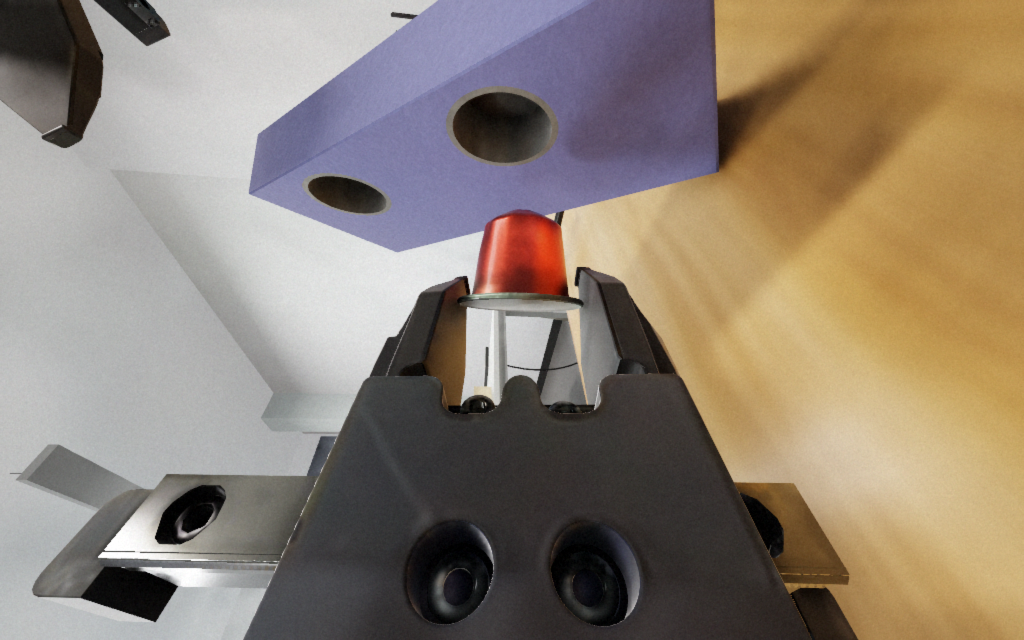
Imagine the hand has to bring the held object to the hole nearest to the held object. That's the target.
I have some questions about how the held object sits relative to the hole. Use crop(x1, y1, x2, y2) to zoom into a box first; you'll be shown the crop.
crop(370, 100, 700, 430)
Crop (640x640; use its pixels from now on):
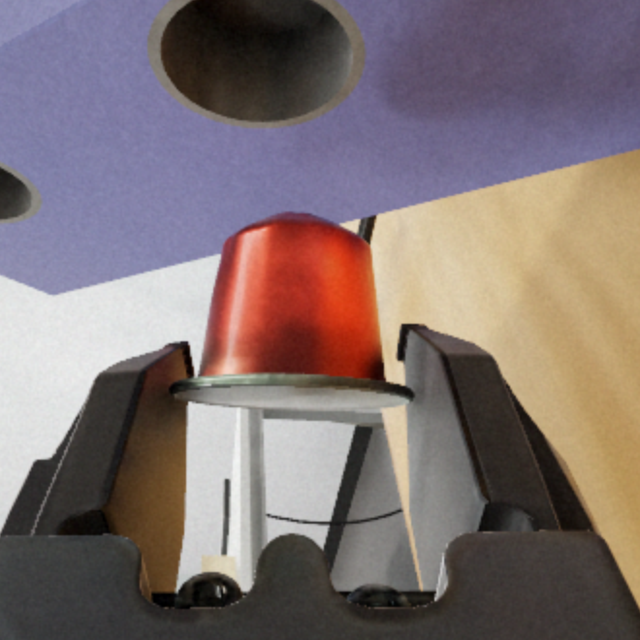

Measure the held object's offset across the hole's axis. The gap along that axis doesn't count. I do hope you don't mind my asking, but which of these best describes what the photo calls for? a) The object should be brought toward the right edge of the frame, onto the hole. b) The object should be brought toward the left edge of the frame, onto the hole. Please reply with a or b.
b

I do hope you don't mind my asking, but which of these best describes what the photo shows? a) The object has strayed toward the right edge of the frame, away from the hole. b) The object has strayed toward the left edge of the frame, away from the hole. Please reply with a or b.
a

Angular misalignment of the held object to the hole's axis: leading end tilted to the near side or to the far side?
near side

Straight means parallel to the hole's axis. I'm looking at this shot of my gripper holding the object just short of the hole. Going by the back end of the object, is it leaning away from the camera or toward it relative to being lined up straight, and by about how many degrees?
Away from the camera, 6.1°

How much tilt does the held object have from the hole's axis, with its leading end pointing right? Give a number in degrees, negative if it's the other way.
0.4

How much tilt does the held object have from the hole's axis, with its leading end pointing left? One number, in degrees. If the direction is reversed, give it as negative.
-0.4

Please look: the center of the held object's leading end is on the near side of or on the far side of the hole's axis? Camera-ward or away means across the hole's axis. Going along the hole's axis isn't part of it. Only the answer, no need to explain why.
far side

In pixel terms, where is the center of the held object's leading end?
x=295, y=225

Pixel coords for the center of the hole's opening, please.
x=256, y=63

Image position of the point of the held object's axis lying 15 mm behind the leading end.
x=293, y=320

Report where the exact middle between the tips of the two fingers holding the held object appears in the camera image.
x=295, y=349

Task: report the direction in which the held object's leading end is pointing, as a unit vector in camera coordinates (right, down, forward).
[0.03, -1.00, 0.06]

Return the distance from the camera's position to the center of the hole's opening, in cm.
11.0 cm

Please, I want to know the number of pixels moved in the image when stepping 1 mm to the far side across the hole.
4.9

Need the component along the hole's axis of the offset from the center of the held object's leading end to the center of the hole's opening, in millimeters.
19.6

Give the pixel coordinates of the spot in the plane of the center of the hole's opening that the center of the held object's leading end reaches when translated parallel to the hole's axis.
x=297, y=111
